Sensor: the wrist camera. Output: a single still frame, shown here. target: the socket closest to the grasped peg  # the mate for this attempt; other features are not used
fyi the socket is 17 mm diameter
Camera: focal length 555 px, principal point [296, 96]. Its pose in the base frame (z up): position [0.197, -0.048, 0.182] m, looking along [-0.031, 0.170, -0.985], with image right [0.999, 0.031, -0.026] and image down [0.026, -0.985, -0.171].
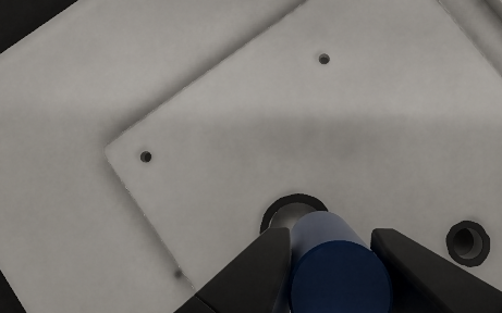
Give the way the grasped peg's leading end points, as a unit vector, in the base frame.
[-0.05, 0.06, -1.00]

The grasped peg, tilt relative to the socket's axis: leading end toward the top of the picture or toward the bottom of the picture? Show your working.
Leading end at [321, 244]
30 mm back along its center line: [331, 269]
If it were straight, that would be at [324, 259]
The difference has a component of 10.4 px toward the bottom of the picture
At about 5.54 px/mm, that's 10.4 / 5.54 = 1.9 mm
Its rear end leans asin(1.9 / 30) = 4° that way, so its leading end points toward the top of the picture
Final answer: Up

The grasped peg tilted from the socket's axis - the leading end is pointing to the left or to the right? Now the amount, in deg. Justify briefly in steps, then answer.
Leading end at [321, 244]
30 mm back along its center line: [331, 269]
If it were straight, that would be at [324, 259]
The difference has a component of 7.0 px to the right
At about 5.36 px/mm, that's 7.0 / 5.36 = 1.3 mm
Its rear end leans asin(1.3 / 30) = 2° that way, so its leading end points to the left
Final answer: Left, 2 degrees

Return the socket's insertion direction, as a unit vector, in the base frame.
[0.00, 0.00, -1.00]

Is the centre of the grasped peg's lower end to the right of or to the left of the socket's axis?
Right

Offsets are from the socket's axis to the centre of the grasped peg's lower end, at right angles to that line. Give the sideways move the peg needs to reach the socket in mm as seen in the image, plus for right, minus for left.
-6.5 mm

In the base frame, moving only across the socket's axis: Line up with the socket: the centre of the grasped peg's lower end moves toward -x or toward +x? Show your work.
Move to the right ≈ -6.5 mm, along [1.00, 0.03, 0.00]
Move toward the bottom of the picture ≈ -0.9 mm, along [0.03, -1.00, 0.00]
x: -6.5 × 1.0 + -0.9 × 0.03 = -6.5 mm
Final answer: -x

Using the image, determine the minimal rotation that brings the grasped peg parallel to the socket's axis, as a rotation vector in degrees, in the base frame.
[-4, -3, 0]

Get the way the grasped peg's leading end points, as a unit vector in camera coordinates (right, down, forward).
[-0.02, 0.11, 0.99]

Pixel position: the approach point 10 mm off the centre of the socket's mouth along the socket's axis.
[296, 235]

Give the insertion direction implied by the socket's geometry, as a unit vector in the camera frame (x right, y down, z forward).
[0.03, 0.17, 0.98]

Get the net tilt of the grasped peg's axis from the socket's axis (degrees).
4 degrees
